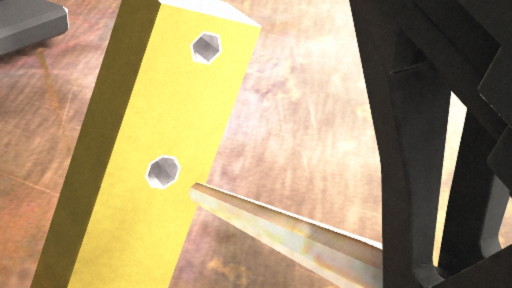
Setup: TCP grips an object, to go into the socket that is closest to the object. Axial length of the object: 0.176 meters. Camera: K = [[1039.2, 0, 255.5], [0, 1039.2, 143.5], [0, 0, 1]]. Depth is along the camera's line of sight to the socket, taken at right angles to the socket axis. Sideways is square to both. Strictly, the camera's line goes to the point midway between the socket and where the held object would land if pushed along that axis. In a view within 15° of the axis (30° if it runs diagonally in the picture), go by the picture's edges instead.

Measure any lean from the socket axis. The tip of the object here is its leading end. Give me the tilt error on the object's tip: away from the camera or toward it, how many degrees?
Away from the camera, 4.5°
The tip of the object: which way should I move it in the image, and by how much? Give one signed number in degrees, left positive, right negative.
-12.7°
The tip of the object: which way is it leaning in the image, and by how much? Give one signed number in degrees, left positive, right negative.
12.7°
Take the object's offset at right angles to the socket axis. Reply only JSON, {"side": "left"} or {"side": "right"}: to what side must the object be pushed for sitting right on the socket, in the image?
{"side": "left"}
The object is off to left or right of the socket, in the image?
Right
